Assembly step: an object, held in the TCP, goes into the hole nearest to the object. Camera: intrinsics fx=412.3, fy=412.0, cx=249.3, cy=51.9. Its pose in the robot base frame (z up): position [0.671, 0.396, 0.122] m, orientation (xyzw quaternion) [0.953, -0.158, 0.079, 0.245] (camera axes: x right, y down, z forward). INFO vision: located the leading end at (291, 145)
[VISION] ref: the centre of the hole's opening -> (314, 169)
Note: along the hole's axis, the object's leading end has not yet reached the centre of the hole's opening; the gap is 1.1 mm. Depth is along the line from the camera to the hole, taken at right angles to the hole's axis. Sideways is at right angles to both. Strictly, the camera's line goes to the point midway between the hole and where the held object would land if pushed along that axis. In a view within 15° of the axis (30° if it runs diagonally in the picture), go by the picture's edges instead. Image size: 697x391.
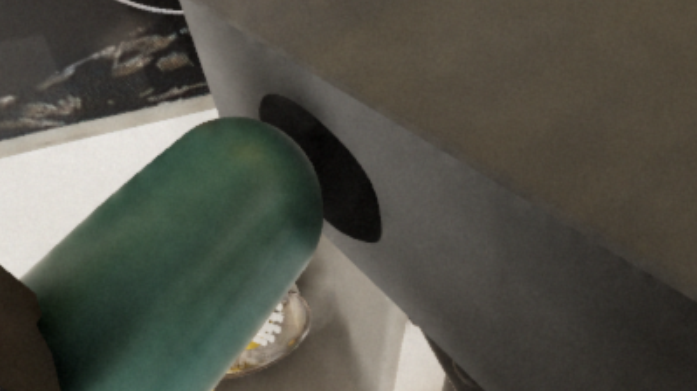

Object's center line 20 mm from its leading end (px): (187, 254)
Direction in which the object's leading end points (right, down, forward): [0.69, -0.59, 0.41]
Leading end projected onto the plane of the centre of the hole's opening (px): (297, 141)

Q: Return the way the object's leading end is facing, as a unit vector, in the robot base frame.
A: [0.88, 0.10, -0.46]

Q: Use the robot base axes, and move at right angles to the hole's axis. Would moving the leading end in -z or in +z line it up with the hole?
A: +z

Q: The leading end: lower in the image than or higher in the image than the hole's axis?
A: Higher

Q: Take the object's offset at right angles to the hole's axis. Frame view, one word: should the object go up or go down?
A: down
